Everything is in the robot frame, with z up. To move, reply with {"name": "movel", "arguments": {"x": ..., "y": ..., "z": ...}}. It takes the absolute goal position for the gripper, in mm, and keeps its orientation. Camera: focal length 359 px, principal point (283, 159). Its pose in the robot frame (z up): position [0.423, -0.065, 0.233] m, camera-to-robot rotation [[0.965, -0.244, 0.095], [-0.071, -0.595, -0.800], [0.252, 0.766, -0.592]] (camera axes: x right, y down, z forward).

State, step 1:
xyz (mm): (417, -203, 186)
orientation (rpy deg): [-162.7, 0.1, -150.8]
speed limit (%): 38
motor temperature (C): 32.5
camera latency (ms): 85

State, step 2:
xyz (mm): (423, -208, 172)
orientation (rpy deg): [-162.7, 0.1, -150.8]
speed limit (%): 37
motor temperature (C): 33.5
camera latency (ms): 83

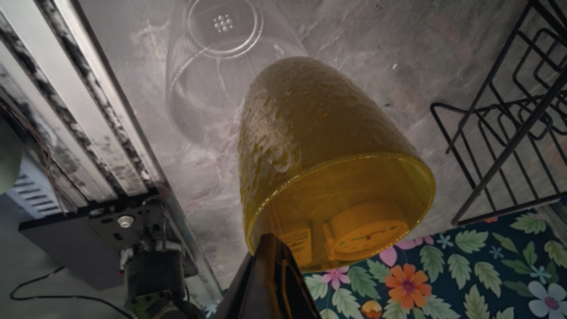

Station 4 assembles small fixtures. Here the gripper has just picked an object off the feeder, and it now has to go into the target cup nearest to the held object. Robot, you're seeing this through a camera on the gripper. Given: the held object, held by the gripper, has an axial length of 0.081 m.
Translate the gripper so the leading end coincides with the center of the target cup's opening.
{"name": "movel", "arguments": {"x": 399, "y": -213, "z": 165}}
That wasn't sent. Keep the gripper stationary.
{"name": "movel", "arguments": {"x": 423, "y": -208, "z": 172}}
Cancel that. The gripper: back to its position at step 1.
{"name": "movel", "arguments": {"x": 417, "y": -203, "z": 186}}
